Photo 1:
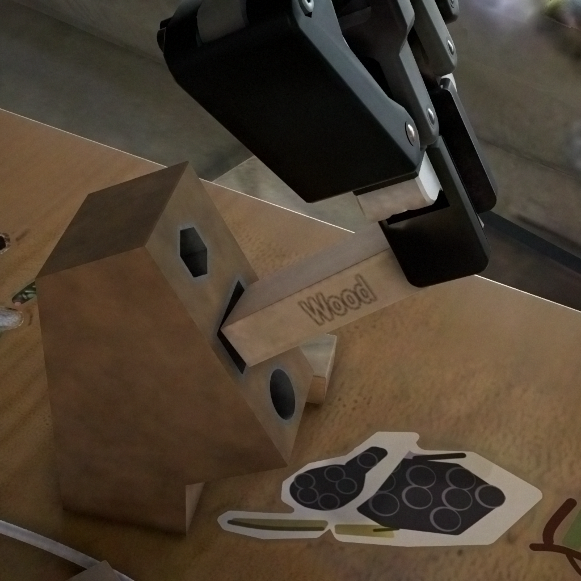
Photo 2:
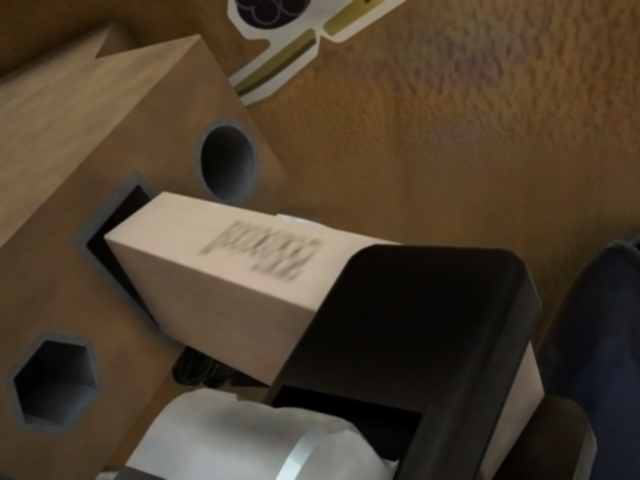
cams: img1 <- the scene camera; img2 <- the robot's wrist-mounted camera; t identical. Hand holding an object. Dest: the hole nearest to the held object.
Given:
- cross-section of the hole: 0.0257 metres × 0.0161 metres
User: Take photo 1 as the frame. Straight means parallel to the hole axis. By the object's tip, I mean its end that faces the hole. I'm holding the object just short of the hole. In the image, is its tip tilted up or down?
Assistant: Down
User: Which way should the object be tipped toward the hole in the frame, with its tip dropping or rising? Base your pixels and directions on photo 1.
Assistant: rising
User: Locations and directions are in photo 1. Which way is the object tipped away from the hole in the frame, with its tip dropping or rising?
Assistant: dropping
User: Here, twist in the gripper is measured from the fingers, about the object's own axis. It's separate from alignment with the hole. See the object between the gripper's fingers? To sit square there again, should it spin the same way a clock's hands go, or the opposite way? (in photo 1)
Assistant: It should spin the opposite way to a clock's hands, by 7°.
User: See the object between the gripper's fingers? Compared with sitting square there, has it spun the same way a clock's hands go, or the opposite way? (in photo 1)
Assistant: It has spun the same way as a clock's hands, by 7°.
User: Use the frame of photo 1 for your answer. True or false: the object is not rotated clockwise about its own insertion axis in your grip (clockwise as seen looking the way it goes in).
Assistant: False
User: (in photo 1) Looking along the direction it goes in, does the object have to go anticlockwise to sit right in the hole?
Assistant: Yes
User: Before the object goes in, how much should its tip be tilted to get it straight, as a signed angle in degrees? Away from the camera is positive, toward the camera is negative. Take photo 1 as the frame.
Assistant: -7°
